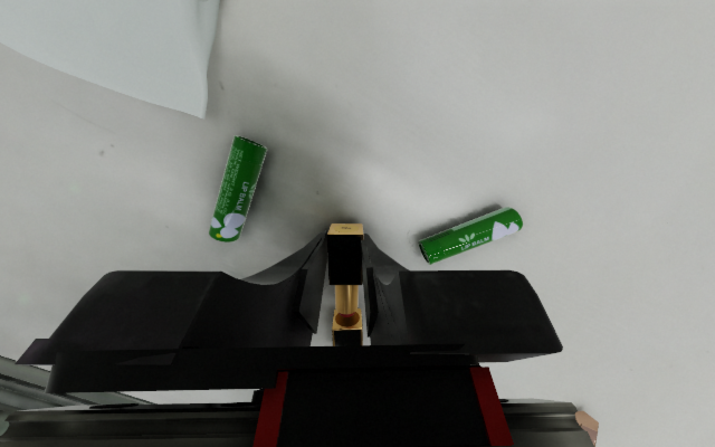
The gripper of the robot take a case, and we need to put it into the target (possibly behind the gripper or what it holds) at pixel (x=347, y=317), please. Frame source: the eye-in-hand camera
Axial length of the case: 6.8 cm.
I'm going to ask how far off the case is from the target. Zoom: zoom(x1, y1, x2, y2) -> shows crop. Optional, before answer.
zoom(290, 240, 430, 380)
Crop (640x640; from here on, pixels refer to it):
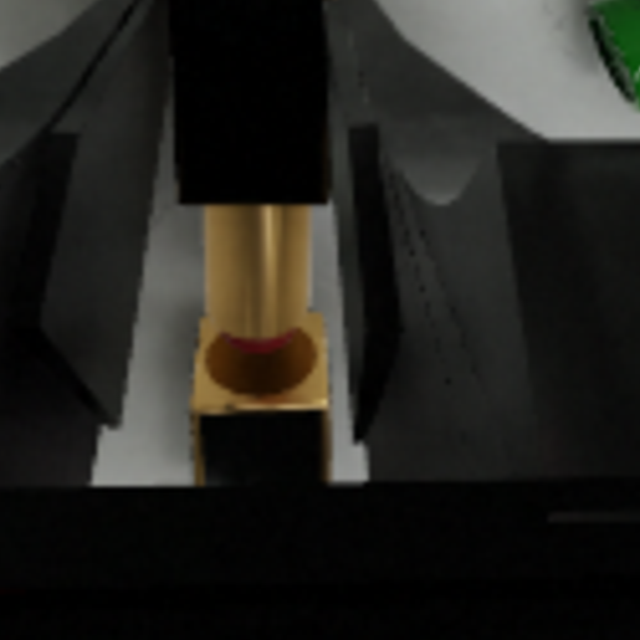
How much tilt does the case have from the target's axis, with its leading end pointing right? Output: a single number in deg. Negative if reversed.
-1
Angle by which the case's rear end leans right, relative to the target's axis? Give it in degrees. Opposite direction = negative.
1
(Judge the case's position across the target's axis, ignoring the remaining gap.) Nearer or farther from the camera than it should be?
nearer
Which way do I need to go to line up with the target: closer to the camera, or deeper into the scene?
Deeper into the scene.
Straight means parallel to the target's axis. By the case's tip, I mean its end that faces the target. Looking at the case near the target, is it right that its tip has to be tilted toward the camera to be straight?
Yes
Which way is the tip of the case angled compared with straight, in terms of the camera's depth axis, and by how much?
Away from the camera, 2°
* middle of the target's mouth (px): (261, 355)
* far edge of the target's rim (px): (259, 318)
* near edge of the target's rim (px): (262, 397)
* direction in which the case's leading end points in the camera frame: [-0.01, 0.95, 0.30]
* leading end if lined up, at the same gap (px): (259, 316)
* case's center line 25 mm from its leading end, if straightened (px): (253, 197)
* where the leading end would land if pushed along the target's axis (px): (259, 368)
